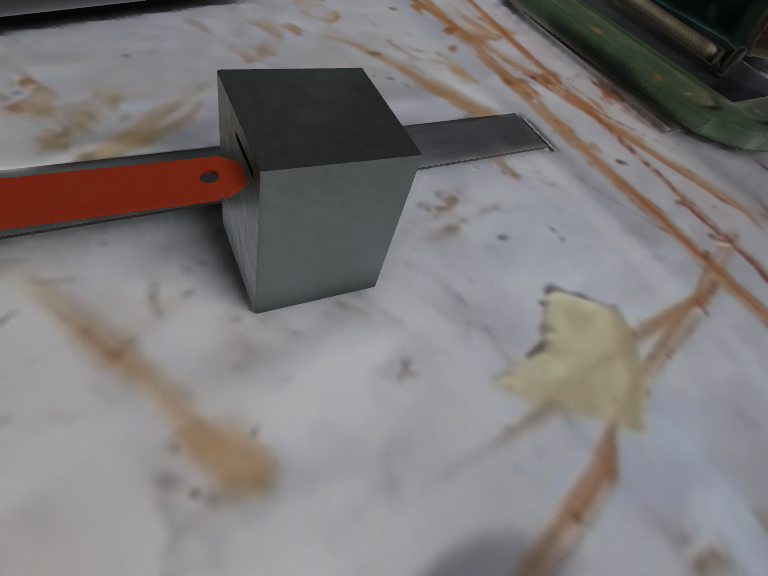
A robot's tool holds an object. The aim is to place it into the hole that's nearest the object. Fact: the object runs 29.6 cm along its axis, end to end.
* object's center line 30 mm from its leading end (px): [84, 192]
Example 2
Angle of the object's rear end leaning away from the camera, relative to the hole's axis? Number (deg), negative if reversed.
5
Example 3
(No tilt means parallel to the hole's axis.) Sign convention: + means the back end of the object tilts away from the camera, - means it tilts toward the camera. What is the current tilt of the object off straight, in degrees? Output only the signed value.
+5
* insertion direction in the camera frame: [0.88, -0.21, 0.42]
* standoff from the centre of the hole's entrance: 1.6 mm
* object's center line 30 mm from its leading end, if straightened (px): [81, 190]
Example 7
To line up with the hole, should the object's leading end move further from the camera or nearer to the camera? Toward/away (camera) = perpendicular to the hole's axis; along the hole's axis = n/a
further
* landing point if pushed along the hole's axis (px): [251, 172]
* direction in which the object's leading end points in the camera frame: [0.92, -0.20, 0.34]
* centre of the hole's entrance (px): [244, 154]
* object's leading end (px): [243, 173]
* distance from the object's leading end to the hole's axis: 5.5 mm
